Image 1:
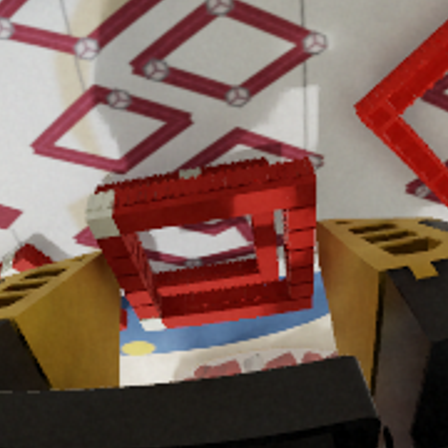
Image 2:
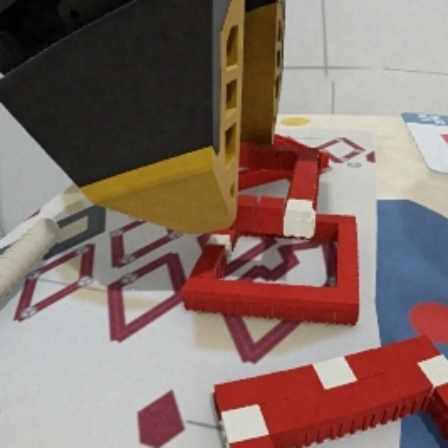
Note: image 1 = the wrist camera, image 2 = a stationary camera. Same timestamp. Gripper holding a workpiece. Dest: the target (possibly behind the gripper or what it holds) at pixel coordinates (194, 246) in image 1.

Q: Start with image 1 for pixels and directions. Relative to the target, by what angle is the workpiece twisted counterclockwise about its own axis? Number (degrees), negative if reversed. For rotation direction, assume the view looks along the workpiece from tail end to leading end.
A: -1

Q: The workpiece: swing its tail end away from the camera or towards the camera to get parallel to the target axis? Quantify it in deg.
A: 3 deg towards

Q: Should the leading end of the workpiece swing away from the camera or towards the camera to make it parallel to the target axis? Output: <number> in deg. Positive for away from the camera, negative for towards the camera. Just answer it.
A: 3

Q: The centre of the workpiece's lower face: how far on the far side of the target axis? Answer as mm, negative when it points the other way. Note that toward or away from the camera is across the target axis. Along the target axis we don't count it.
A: -17.8

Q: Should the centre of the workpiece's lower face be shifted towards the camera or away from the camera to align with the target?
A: Away
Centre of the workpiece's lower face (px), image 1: (213, 249)
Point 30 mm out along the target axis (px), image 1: (197, 319)
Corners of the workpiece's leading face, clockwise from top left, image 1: (84, 189), (311, 155), (309, 292), (145, 312)
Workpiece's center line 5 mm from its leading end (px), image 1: (214, 263)
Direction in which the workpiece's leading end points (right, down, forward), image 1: [-0.05, -0.71, 0.71]
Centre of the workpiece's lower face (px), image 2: (234, 189)
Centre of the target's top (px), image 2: (280, 247)
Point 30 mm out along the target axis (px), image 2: (277, 166)
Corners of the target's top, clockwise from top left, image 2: (224, 209), (356, 215), (360, 304), (179, 290)
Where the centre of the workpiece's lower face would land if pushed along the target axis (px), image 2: (238, 233)
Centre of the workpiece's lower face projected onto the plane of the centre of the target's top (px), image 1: (210, 207)
